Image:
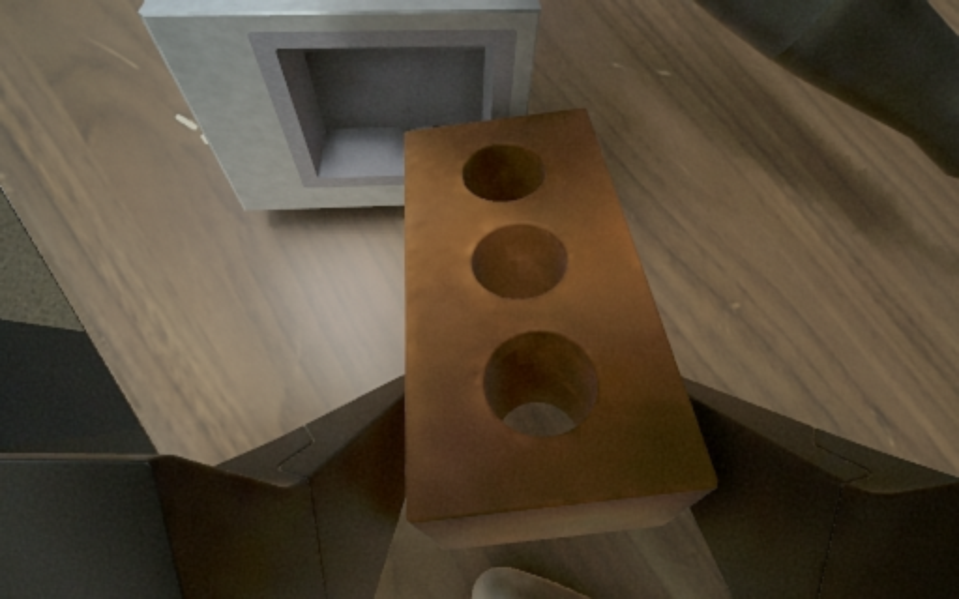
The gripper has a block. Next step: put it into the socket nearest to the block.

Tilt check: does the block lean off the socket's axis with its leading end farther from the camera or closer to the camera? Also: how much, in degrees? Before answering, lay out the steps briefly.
If it were straight, the block would be seen about 42° from end-on
It's seen about 42° from end-on
Its back end leans 42 - 42 = 0°
=> 0 degrees
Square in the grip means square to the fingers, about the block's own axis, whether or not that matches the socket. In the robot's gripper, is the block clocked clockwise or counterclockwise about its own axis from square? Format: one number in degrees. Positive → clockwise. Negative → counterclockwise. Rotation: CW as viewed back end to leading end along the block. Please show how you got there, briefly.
Across its leading end, its midline runs from (417, 182) to (580, 161)
Square in the fingers, that would run from (416, 180) to (580, 164)
So it's rolled about 2° counterclockwise
=> -2
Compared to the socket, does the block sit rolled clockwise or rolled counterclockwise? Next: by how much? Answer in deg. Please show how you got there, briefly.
Across its leading end, its midline runs from (417, 182) to (580, 161)
Matched to the socket, that would run from (415, 175) to (579, 168)
So it's rolled about 7° counterclockwise
=> 7 degrees counterclockwise
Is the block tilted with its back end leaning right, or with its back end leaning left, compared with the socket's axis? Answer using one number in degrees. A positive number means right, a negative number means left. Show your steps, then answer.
Leading end at (498, 172)
50 mm back along its center line: (521, 310)
If it were straight, that would be at (518, 312)
The difference has a component of 2.5 px right
At about 4.07 px/mm, that's 2.5 / 4.07 = 0.6 mm
Its back end leans asin(0.6 / 50) = 1° that way, so its leading end points left
=> 1
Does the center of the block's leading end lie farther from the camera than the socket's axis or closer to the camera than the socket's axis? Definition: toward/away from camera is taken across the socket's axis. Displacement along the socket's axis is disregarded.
Farther
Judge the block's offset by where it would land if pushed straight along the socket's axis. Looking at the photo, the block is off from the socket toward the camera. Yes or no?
No
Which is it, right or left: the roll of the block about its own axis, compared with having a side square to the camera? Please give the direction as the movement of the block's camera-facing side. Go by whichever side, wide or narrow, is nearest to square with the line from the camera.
Right
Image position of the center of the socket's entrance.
(396, 119)
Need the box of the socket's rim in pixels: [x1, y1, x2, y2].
[274, 45, 495, 178]
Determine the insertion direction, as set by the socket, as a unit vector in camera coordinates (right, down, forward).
[-0.08, -0.83, 0.55]
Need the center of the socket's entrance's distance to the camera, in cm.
14.2 cm
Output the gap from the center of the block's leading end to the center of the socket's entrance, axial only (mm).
2.7
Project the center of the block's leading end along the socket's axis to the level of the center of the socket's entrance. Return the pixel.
(497, 165)
